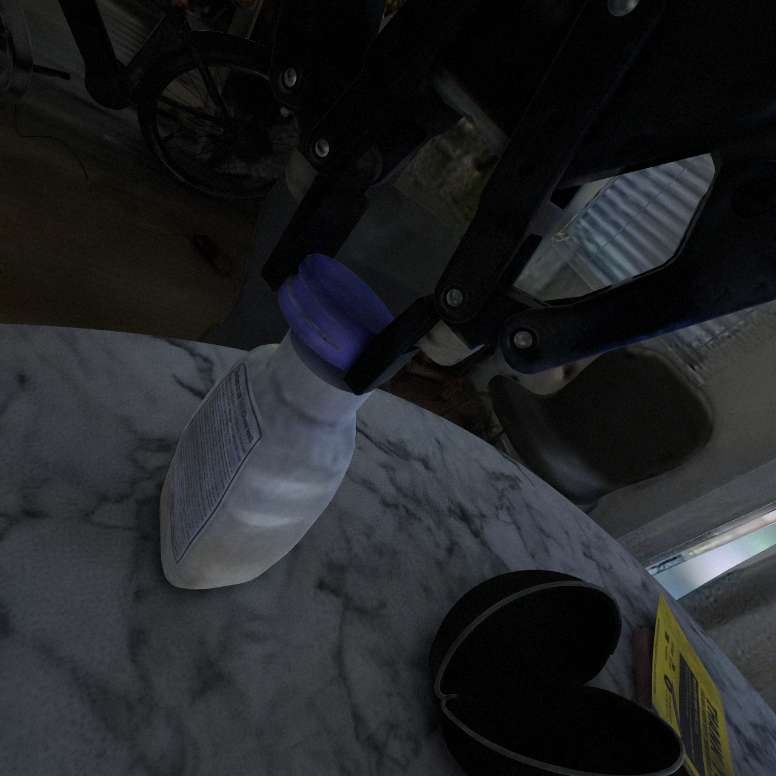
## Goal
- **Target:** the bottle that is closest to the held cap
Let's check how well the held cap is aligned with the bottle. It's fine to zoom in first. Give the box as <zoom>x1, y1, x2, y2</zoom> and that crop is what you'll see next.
<zoom>200, 210, 450, 460</zoom>
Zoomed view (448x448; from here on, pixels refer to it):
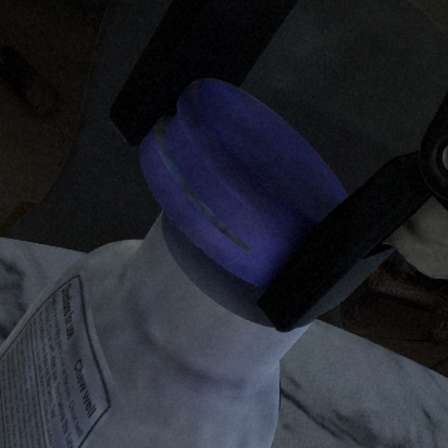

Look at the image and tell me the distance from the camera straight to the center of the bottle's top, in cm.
14.2 cm

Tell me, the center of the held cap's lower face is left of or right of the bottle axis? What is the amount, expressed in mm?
7.4 mm left

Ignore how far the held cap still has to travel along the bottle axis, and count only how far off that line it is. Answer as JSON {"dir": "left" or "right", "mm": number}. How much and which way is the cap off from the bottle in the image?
{"dir": "left", "mm": 7.4}

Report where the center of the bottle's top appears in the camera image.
(246, 255)

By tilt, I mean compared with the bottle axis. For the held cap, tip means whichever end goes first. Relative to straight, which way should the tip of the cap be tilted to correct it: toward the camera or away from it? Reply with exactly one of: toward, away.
away

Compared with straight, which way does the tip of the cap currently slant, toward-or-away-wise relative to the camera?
Toward the camera

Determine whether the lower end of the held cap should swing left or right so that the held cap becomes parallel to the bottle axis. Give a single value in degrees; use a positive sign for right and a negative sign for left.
7

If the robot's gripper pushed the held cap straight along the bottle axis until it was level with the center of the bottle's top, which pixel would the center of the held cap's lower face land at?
(216, 229)

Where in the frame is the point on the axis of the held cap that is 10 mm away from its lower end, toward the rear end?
(263, 174)

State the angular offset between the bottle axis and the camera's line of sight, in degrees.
58

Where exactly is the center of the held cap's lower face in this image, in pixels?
(228, 212)

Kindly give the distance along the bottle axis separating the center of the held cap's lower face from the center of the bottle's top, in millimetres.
4.5

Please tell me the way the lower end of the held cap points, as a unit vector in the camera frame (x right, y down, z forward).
[-0.68, 0.62, 0.38]

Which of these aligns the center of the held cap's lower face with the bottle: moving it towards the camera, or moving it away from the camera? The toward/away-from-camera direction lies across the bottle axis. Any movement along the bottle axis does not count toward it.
towards

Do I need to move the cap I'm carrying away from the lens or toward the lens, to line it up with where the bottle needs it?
I need to move it toward the lens.

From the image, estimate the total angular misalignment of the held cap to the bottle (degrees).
11
